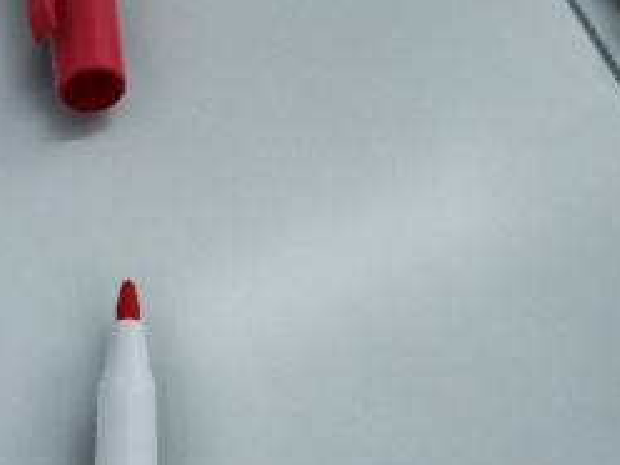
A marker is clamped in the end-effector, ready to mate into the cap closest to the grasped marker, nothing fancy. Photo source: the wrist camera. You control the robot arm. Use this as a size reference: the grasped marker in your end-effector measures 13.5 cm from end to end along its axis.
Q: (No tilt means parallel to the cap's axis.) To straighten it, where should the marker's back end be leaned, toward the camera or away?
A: It should be leaned away from the camera.
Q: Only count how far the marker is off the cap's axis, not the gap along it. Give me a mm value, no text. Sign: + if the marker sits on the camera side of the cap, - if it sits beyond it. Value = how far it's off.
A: 2.7
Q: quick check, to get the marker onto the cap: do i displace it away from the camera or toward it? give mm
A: away from the camera, 2.7 mm
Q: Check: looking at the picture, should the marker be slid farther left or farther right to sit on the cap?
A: Farther left
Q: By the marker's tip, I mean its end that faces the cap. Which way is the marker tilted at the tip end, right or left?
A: Right
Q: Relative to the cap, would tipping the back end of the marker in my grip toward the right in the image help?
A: Yes
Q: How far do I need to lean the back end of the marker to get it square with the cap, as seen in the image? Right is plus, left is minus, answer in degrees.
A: 8°
